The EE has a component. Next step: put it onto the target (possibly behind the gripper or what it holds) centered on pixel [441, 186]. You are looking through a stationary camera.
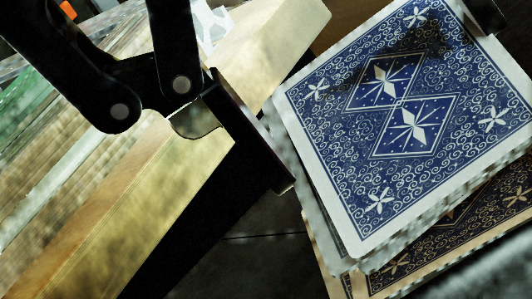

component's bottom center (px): (395, 123)
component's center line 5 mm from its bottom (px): (386, 112)
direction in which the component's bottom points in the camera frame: [0.56, 0.62, 0.55]
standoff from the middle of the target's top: 21.7 mm
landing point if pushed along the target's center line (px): (433, 184)
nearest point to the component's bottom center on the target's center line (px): (402, 125)

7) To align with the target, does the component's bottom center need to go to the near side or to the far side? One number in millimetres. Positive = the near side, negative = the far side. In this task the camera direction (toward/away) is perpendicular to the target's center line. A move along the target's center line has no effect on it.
4.3

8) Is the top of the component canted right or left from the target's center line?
left

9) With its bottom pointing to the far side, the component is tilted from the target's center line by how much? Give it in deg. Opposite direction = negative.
16.6

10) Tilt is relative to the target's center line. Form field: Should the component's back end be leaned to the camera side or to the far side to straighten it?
The back end should be leaned 16.6° to the far side.

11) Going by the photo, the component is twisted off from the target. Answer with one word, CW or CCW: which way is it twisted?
CCW

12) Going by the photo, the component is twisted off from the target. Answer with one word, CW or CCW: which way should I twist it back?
CW

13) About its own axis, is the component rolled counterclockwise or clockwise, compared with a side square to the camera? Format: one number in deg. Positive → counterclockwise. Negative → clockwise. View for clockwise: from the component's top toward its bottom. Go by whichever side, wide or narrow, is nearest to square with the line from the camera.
-2.2
